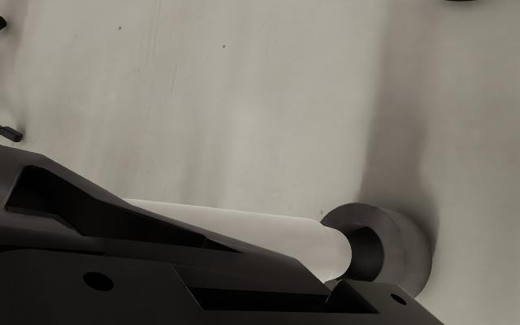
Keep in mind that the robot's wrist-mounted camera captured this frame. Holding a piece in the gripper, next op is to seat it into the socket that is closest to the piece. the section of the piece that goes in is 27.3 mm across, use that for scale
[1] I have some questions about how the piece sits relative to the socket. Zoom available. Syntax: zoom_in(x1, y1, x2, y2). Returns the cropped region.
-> zoom_in(260, 135, 450, 325)
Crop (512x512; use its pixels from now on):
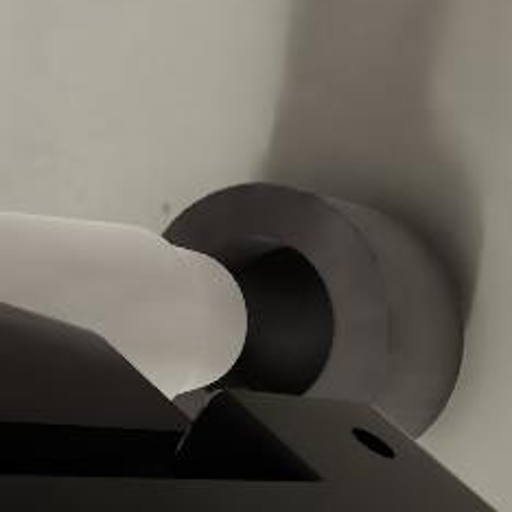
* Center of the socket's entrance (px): (253,323)
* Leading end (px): (188,318)
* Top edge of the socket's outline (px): (258,236)
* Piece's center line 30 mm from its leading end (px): (97,320)
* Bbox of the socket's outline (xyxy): [177, 236, 334, 411]
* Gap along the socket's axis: 13.5 mm
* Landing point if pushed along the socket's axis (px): (224,322)
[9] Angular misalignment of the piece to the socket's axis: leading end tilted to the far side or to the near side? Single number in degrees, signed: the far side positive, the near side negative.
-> 0
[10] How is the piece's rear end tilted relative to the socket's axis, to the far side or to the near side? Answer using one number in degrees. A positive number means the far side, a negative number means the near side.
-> 0
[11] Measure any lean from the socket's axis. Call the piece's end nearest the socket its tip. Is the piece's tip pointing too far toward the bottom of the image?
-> No
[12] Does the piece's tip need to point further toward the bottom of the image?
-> Yes
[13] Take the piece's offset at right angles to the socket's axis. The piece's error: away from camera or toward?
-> Away from the camera.
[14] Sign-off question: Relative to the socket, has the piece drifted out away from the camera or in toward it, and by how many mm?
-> Out away from the camera, 5.8 mm
